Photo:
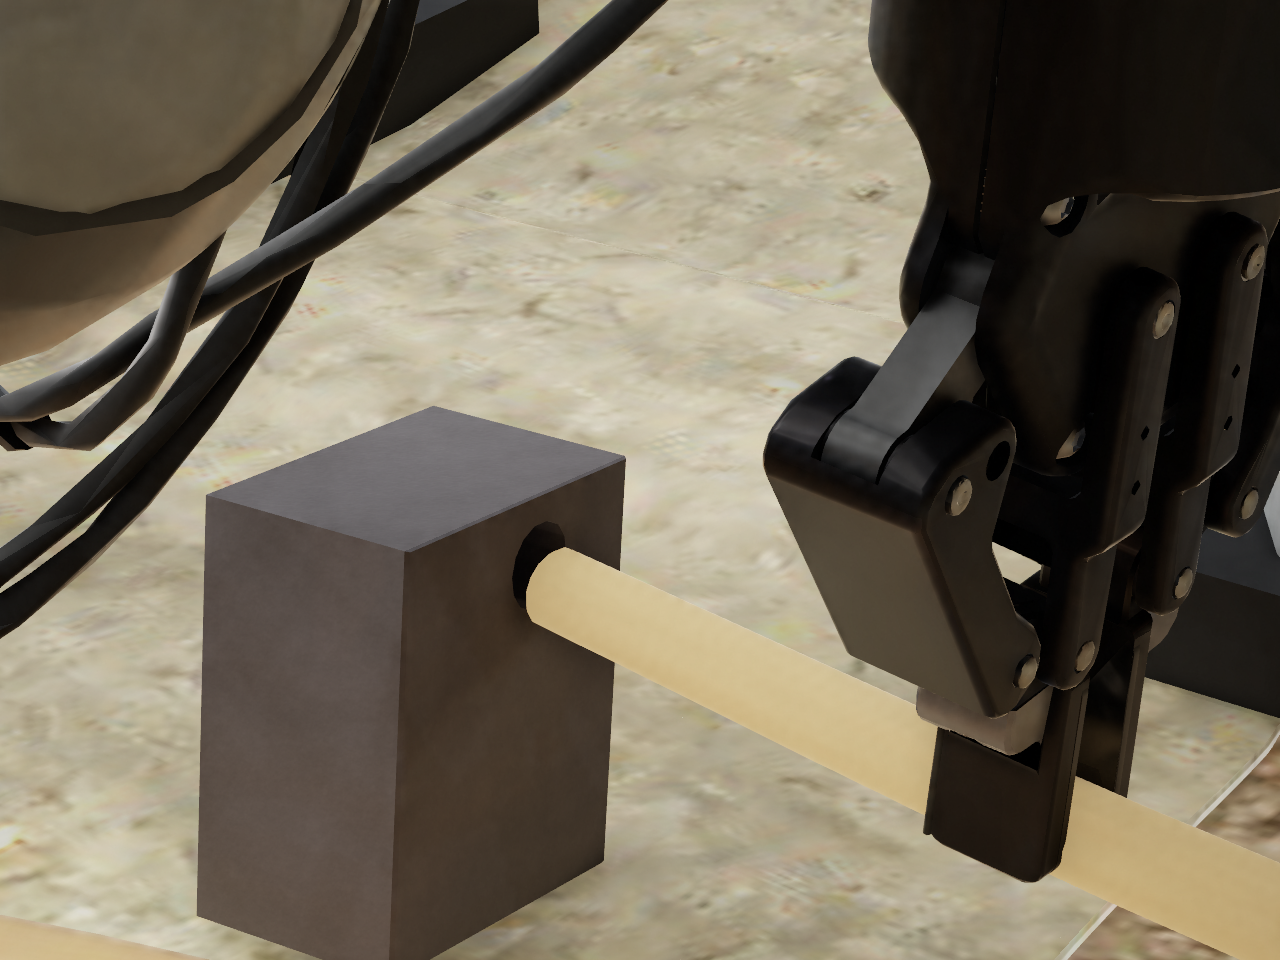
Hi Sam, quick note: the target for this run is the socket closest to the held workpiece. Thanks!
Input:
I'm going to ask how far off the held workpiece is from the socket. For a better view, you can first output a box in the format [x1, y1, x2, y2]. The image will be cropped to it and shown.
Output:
[360, 420, 790, 850]
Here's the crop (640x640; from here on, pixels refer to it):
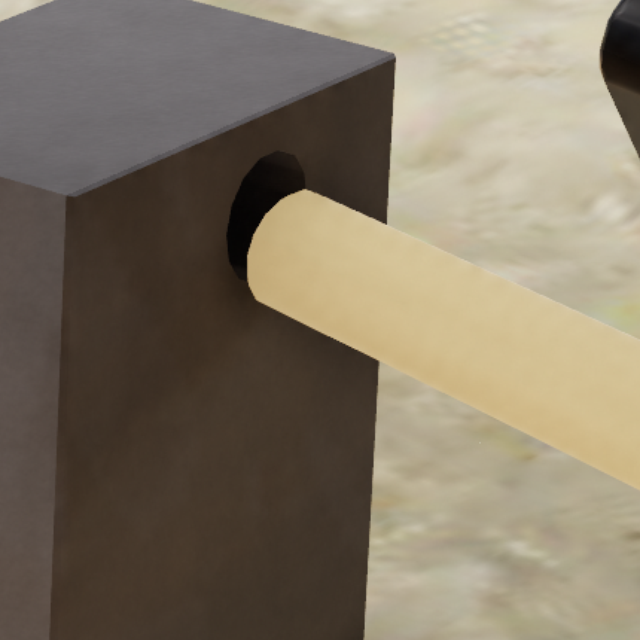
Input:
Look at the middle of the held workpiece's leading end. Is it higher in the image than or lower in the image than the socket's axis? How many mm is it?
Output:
3 mm lower
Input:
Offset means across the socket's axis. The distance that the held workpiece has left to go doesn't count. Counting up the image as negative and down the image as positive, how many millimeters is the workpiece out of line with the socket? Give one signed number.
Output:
+3 mm
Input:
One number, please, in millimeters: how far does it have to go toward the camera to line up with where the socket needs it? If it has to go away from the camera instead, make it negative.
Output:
+3 mm
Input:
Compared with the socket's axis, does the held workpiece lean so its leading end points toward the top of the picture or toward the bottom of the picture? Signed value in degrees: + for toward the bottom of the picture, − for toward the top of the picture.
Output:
-7
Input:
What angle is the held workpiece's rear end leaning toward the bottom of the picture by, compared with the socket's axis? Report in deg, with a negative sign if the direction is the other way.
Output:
7
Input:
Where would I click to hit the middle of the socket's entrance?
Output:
(266, 216)
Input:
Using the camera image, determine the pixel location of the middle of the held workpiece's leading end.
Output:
(278, 243)
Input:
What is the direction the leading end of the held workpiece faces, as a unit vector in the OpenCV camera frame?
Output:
[-0.80, -0.33, 0.50]
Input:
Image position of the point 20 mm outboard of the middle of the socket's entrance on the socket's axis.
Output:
(414, 258)
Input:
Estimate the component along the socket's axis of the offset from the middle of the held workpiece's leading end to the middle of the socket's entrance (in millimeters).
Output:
1
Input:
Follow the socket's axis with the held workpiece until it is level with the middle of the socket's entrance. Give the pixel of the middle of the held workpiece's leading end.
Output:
(272, 241)
